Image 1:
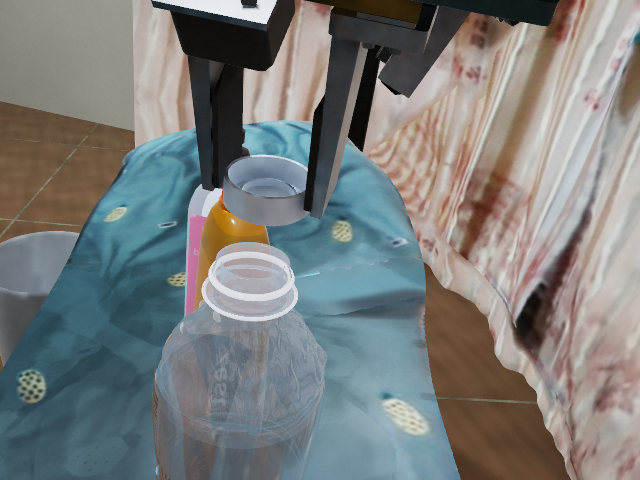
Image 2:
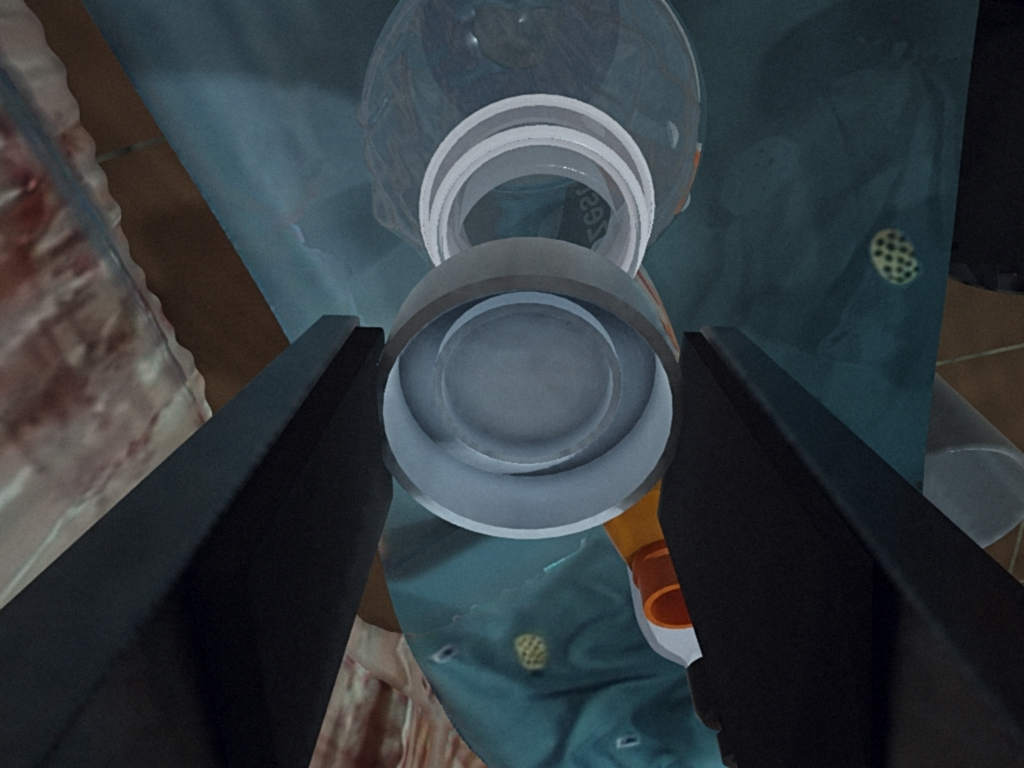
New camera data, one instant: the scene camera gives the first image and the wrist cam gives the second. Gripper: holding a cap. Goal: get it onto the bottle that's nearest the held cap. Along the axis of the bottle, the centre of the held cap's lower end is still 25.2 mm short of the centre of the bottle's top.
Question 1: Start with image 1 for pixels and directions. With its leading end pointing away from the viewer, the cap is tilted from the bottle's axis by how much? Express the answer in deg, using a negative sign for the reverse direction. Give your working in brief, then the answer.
If it were straight, the cap would be seen about 65° from end-on
It's seen about 59° from end-on
Its back end leans 65 - 59 = 6° toward the viewer, so its leading end points away from the viewer
Answer: 6

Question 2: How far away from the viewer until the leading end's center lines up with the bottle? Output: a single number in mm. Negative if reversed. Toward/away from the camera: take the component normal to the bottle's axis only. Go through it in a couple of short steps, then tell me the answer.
Image 1: leading end at (267, 203), bottle at (253, 260)
Image 2: leading end at (526, 368), bottle at (540, 257)
Let g be the gap along the axis, d the offset away from image 1's camera, and s the offset to the right in image 1
s ≈ 3.2 mm
In image 1 it looks 22.6 mm out along the axis: 0.86 g + 0.52 d = 22.6
In image 2 it looks 13.2 mm out along the axis: 0.44 g + 0.89 d + 0.14 s = 13.2
Solving: g = 25.1 mm, d = 1.9 mm
Answer: -1.9
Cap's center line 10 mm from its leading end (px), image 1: (269, 180)
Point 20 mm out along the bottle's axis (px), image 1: (257, 216)
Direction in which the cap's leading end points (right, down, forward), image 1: [-0.13, 0.82, 0.56]
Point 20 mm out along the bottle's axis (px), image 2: (546, 327)
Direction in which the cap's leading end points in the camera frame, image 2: [0.01, -0.51, 0.86]
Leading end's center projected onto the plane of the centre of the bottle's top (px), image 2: (523, 273)
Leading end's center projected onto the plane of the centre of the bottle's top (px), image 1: (261, 258)
